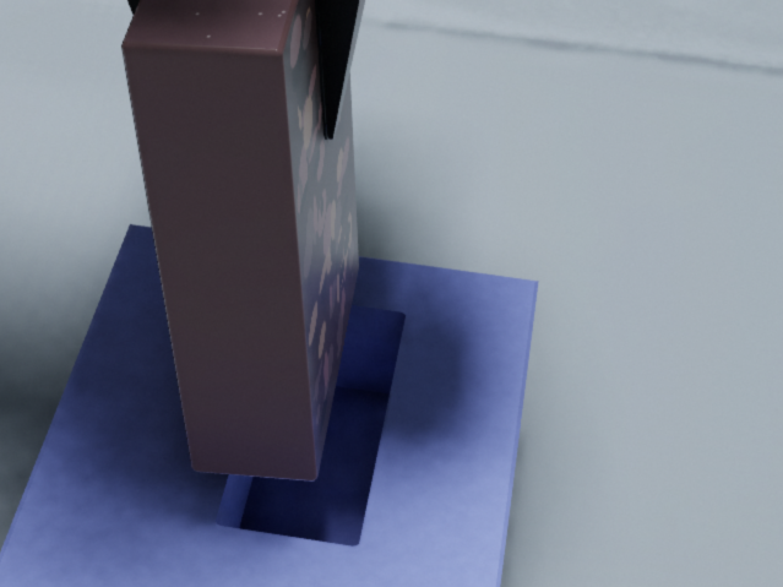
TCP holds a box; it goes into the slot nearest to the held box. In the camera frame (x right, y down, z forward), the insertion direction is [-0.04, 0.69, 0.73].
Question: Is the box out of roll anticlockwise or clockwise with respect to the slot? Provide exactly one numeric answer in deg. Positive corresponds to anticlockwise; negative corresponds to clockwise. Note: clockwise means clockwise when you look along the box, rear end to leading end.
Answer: 2
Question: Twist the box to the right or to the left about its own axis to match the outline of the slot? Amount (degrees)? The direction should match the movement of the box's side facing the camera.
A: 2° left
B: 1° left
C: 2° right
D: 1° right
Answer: A
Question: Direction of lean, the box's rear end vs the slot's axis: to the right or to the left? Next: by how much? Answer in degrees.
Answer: Left, 4°
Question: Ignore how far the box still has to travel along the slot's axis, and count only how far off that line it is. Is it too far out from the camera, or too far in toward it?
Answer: Too far out from the camera, 3.5 mm.
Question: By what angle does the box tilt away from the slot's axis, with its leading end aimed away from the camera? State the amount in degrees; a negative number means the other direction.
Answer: -1
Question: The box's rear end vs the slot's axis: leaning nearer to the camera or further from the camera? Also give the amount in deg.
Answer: Further, 1°
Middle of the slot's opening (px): (316, 412)
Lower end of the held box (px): (280, 364)
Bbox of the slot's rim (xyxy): [214, 294, 406, 547]
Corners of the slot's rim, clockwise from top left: (279, 294), (406, 312), (358, 547), (214, 524)
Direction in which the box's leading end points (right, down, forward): [0.03, 0.70, 0.72]
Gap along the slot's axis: 9.3 mm
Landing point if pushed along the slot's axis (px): (280, 397)
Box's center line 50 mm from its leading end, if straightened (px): (280, 153)
